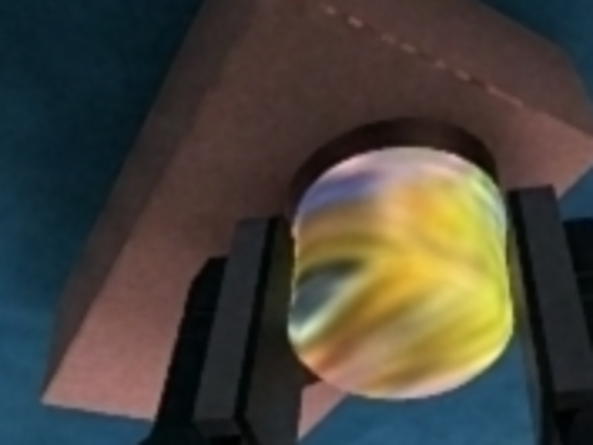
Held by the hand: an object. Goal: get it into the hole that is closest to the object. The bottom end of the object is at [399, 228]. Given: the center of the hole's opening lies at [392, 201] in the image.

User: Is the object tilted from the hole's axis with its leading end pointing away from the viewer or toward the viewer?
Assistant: Away
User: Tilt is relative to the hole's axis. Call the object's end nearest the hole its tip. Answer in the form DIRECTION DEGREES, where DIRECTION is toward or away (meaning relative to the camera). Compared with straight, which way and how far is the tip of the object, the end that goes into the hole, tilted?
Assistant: away 5
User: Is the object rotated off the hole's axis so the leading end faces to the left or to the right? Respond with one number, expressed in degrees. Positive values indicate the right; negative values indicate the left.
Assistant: 7
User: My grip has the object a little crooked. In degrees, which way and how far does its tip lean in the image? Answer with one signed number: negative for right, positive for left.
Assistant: -7°
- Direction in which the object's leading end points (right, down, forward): [-0.01, -0.75, 0.67]
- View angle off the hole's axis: 47 degrees
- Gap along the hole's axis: 6.0 mm
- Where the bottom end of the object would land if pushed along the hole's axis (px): [394, 202]
